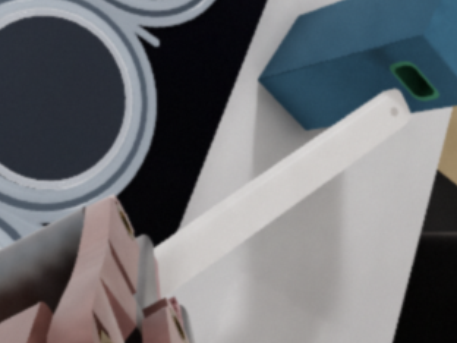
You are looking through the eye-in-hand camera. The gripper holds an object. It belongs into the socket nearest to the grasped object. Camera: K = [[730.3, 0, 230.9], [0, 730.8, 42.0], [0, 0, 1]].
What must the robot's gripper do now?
Swing the object's back end 21.7 deg right and 8.0 deg farther from the camera, pivoting on its leading end. Then slide it straight in.
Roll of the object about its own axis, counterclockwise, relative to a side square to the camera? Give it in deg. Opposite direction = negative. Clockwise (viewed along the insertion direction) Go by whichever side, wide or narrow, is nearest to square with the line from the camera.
-18.6
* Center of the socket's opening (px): (414, 81)
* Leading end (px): (402, 102)
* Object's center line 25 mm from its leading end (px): (348, 140)
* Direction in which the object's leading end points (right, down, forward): [0.76, -0.41, 0.50]
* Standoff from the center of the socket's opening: 10 mm
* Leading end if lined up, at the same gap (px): (403, 103)
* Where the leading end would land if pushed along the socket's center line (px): (413, 80)
